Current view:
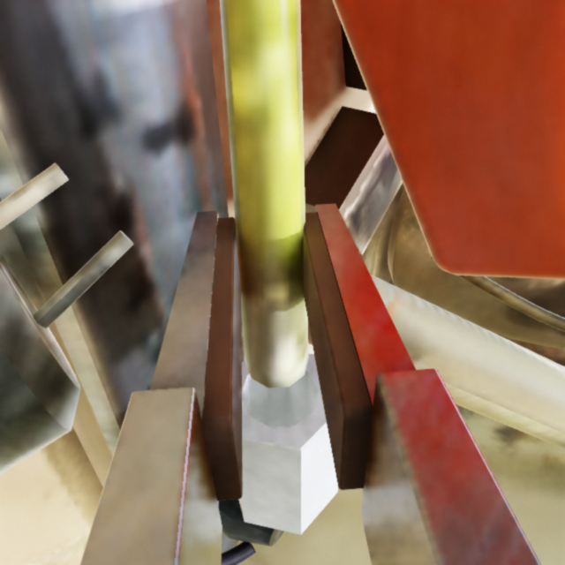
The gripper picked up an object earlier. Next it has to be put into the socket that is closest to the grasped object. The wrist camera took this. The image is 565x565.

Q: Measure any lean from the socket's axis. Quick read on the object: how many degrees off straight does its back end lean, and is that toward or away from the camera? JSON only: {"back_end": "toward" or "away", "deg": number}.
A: {"back_end": "toward", "deg": 3}
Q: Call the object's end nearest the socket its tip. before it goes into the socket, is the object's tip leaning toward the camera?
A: no
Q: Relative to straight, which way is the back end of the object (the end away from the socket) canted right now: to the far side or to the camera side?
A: Camera side
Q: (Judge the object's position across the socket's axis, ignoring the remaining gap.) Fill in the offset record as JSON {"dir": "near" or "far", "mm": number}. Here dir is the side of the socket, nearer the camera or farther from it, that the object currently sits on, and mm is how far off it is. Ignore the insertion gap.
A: {"dir": "near", "mm": 2.9}
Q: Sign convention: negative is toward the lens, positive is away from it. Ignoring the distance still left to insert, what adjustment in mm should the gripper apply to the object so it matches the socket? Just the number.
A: 2.9
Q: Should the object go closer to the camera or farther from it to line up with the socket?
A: Farther
